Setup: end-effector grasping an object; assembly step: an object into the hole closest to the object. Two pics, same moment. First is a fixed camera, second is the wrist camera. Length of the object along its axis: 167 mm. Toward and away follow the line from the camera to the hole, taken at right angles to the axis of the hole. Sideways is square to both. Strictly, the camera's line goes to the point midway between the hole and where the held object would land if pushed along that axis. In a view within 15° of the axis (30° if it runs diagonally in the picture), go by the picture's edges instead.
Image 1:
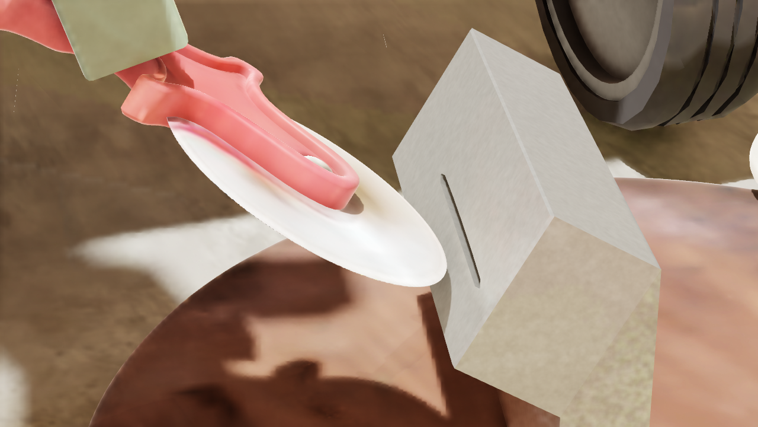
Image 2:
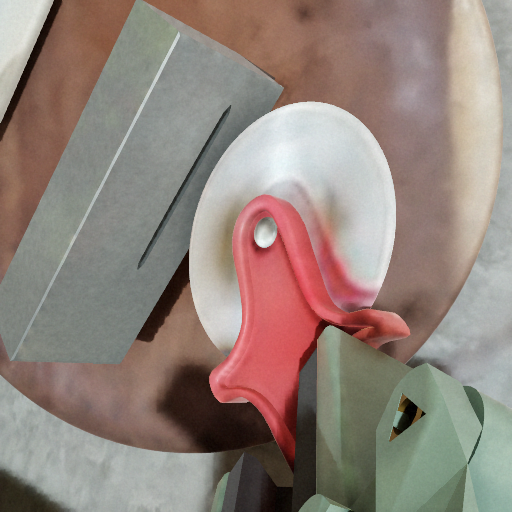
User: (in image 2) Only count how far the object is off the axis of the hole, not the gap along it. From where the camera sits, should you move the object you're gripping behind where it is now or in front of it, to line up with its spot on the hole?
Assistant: Behind
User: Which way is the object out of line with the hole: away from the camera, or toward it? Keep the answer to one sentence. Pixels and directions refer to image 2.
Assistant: It is out of line toward the camera.
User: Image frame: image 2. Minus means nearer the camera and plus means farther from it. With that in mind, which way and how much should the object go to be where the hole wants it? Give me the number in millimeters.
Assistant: +2.2 mm
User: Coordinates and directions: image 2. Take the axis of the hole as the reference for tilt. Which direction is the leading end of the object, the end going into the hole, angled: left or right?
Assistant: right
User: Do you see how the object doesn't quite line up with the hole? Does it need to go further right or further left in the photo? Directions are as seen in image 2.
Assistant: It needs to go further left.
